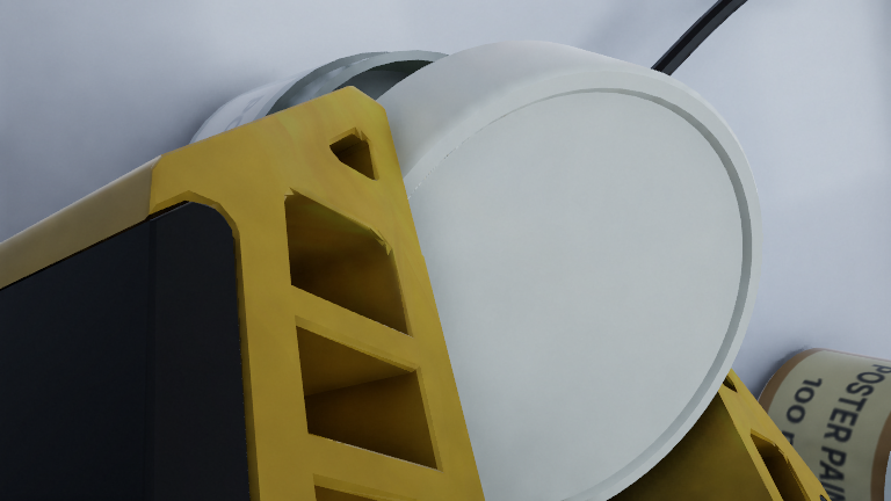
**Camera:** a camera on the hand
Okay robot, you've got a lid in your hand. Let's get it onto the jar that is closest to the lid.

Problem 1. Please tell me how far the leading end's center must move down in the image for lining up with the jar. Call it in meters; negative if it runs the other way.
-0.0061

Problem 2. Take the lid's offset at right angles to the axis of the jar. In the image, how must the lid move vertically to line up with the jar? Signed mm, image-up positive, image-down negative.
+6.1 mm

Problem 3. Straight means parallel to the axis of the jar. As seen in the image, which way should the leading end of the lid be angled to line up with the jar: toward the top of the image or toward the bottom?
bottom

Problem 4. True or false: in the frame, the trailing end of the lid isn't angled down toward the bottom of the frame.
False

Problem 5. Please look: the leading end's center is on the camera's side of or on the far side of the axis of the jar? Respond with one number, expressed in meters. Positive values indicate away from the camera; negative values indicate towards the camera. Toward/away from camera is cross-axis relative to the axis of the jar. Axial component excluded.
-0.0029

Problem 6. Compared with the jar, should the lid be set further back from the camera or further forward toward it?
Further back
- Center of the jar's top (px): (425, 216)
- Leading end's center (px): (502, 269)
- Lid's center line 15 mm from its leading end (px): (570, 321)
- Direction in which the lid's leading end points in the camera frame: [-0.43, -0.34, 0.83]
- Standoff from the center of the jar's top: 0.0266 m
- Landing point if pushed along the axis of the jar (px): (404, 256)
